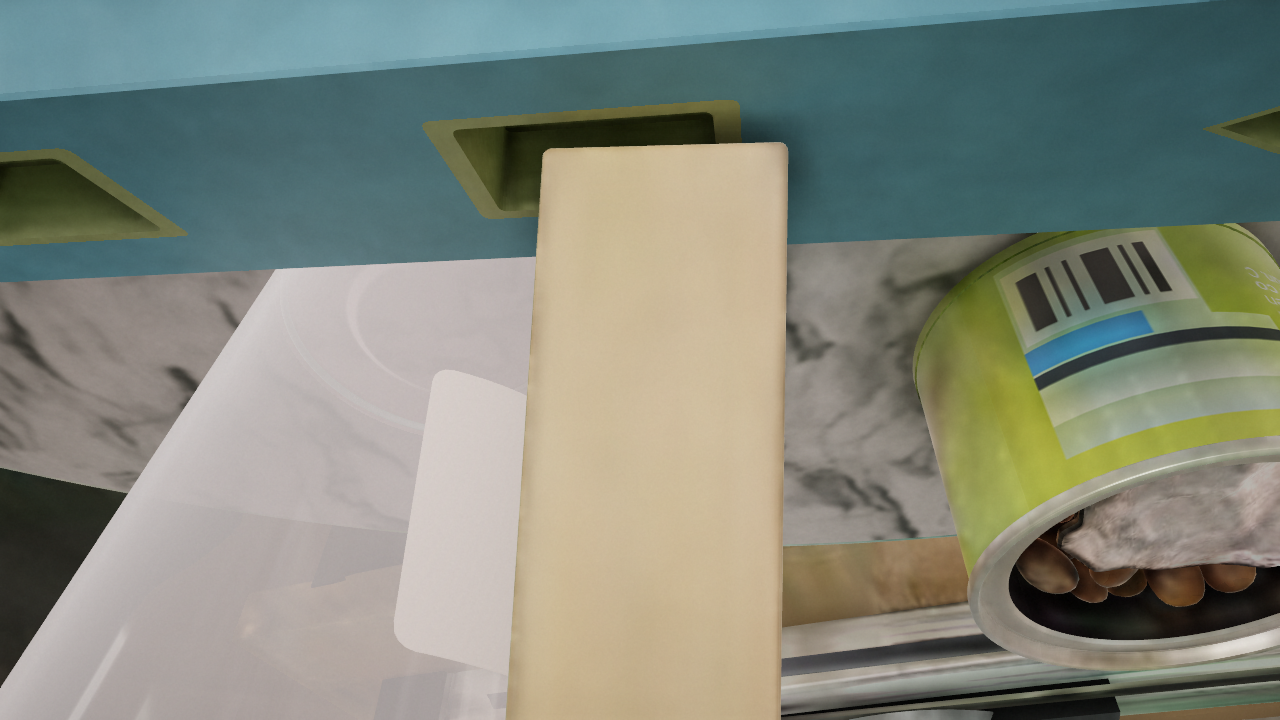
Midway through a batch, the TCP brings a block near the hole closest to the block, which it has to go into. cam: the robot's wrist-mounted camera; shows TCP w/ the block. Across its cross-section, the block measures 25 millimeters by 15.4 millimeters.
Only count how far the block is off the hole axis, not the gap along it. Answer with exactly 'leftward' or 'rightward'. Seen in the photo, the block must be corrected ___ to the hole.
leftward

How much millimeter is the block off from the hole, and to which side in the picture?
8 mm to the right

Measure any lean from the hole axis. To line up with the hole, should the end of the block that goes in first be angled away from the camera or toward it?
away

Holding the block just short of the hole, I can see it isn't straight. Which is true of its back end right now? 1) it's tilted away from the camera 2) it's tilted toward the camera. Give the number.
1

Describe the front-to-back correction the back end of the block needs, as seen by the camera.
Leaning toward the camera

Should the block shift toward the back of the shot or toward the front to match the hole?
Toward the back
